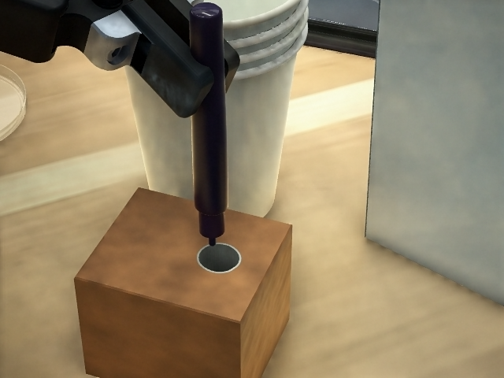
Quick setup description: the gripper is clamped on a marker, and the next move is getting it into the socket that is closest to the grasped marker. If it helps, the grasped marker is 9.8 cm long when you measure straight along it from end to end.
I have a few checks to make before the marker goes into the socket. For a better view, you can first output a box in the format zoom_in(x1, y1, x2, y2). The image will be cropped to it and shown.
zoom_in(110, 130, 290, 310)
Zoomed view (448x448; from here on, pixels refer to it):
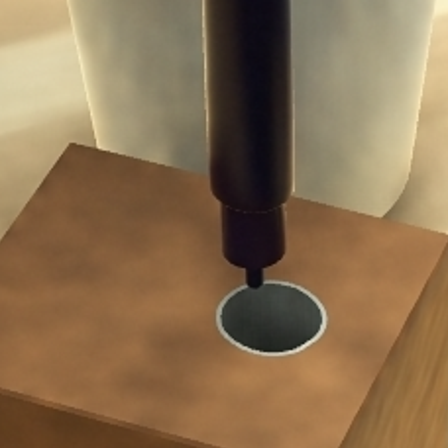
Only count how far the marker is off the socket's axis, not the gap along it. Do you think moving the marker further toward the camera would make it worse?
No
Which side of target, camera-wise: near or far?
Far.
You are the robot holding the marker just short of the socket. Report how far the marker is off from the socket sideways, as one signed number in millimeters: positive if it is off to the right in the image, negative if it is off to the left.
-2 mm
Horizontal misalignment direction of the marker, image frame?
left
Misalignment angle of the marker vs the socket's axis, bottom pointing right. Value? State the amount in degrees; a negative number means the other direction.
0
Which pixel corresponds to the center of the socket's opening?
[271, 317]
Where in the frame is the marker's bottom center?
[255, 287]
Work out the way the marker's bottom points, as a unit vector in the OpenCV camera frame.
[0.01, 0.78, 0.62]
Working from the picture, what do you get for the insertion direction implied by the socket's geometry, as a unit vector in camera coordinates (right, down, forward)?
[0.00, 0.77, 0.63]
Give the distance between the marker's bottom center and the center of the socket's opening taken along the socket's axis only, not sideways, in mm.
1
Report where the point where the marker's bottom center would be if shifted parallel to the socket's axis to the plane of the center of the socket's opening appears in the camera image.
[255, 293]
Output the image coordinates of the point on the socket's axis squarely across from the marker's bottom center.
[271, 310]
